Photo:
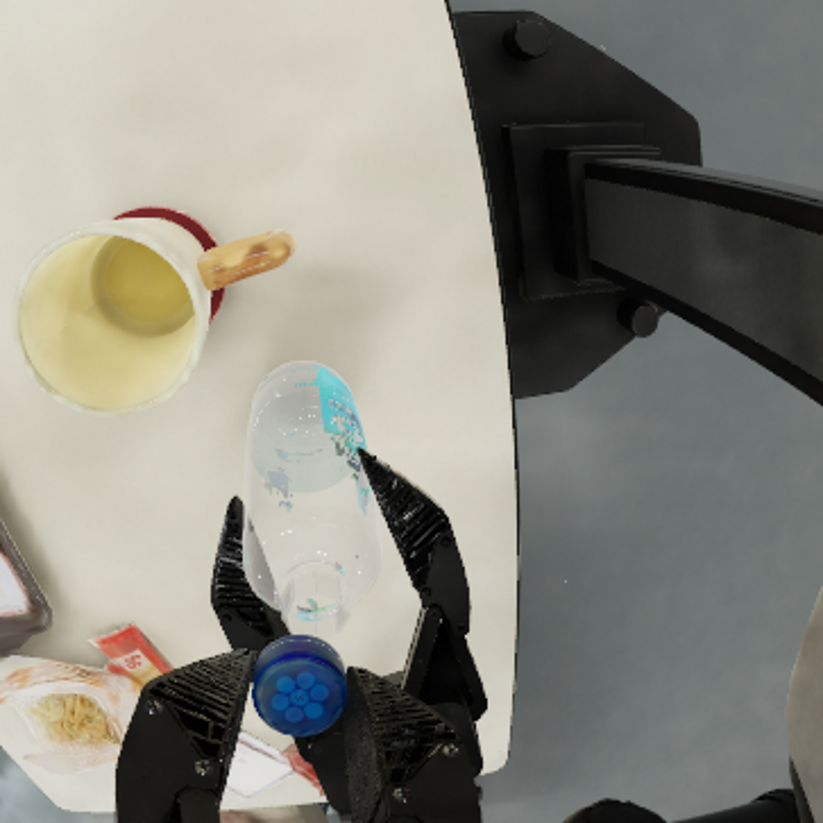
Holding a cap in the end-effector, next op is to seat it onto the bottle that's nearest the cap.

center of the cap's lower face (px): (299, 676)
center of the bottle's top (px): (316, 617)
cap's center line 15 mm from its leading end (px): (299, 695)
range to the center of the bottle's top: 22.7 cm
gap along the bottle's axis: 29.2 mm
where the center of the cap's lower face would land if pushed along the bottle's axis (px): (298, 617)
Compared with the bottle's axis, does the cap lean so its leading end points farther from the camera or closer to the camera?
farther
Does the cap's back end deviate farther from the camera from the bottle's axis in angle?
no
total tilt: 25 degrees
